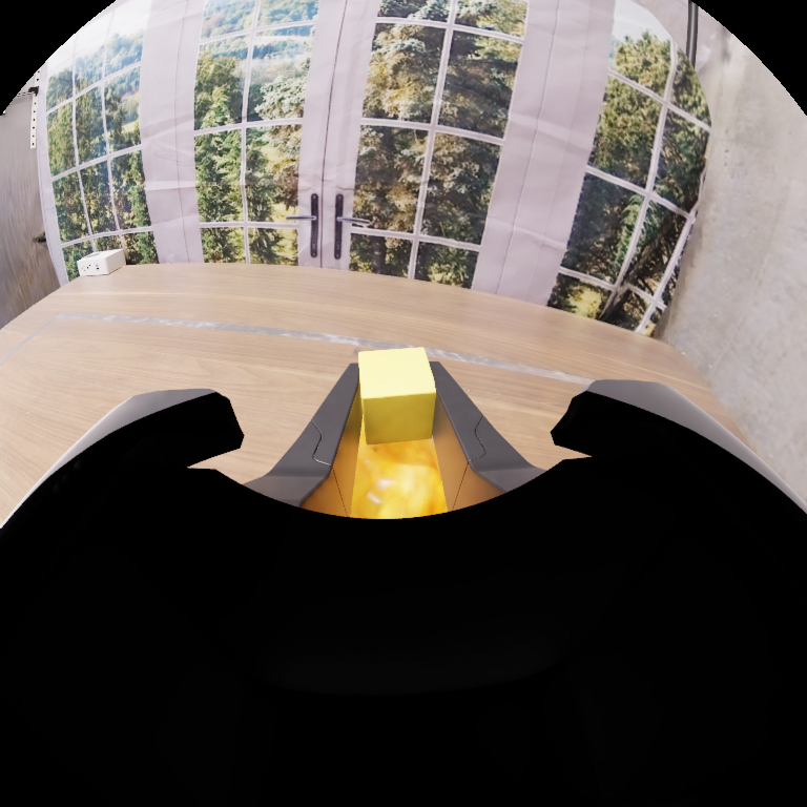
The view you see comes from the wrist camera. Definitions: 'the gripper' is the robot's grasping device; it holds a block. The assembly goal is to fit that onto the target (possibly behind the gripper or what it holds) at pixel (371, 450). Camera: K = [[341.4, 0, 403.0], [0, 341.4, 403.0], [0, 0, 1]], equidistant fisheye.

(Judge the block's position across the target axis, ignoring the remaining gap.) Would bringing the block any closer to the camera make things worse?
No
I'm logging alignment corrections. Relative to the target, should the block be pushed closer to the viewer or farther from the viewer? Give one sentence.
It should be pushed closer to the viewer.
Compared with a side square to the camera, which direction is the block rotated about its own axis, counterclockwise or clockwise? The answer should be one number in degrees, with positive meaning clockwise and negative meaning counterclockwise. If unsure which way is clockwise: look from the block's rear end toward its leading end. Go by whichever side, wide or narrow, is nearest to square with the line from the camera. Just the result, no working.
-7
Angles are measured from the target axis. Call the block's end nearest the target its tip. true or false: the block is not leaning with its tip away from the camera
false
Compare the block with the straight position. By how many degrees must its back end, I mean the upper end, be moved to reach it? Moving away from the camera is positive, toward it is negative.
+6°
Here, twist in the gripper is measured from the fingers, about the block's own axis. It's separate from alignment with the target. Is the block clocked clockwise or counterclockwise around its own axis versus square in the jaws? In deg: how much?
5° counterclockwise
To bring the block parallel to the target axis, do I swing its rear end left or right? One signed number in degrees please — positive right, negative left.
6
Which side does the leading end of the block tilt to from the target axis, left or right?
right
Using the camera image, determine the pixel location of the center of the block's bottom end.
(395, 418)
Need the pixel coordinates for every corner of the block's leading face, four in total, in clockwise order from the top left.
(362, 399), (420, 394), (432, 439), (366, 446)
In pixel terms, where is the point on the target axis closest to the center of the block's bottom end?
(372, 431)
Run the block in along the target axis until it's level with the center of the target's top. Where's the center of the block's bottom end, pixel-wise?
(392, 437)
